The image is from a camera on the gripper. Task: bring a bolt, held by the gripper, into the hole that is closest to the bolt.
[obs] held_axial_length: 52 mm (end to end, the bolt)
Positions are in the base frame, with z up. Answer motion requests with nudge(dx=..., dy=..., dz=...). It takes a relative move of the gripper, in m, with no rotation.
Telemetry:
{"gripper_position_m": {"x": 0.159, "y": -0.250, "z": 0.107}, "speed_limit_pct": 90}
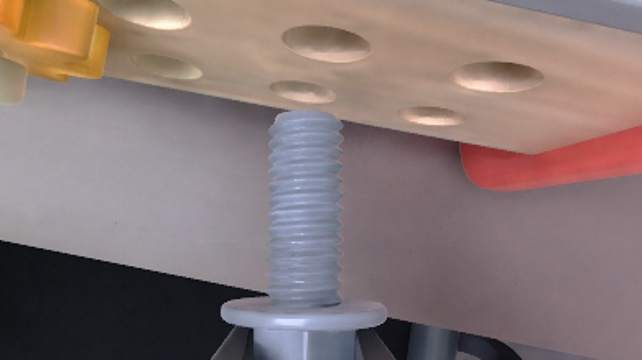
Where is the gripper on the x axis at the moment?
0.159 m

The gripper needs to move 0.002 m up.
nudge(dx=0.000, dy=0.000, dz=0.002)
